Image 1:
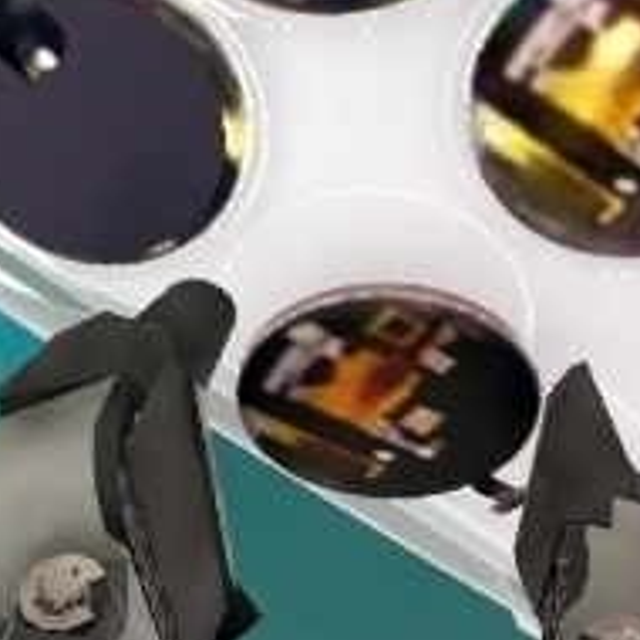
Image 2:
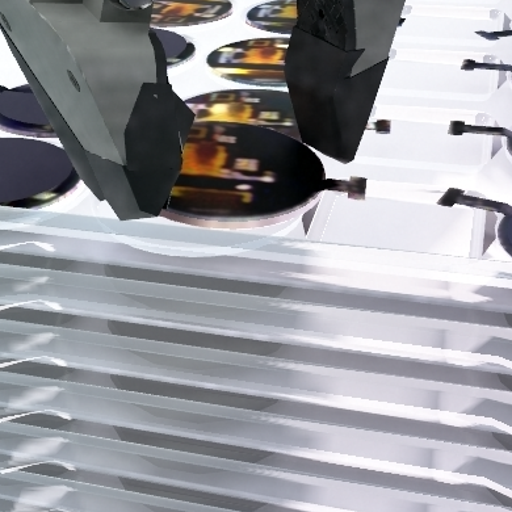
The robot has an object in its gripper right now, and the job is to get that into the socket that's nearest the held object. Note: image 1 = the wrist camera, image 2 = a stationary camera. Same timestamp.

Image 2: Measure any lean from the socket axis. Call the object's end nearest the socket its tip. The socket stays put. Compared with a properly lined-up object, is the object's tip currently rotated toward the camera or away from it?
The tip is rotated 4.9° away from the camera.
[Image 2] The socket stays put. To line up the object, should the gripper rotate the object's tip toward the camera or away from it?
Rotate the tip 4.9° toward the camera.
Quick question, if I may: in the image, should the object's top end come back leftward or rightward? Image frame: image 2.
It should come back 3.3° leftward.
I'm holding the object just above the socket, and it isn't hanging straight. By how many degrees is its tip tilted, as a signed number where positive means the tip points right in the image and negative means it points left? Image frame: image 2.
-3.3°
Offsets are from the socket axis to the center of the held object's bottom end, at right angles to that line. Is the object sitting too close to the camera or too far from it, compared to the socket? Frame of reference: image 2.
Too close
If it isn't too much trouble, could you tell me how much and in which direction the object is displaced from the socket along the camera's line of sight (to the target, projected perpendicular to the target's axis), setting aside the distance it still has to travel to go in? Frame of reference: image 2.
4.1 mm toward the camera
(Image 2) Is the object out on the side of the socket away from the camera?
No
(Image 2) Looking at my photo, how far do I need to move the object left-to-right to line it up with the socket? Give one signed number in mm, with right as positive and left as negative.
-5.3 mm
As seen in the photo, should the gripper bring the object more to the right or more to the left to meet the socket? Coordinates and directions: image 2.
It should bring it more to the left.
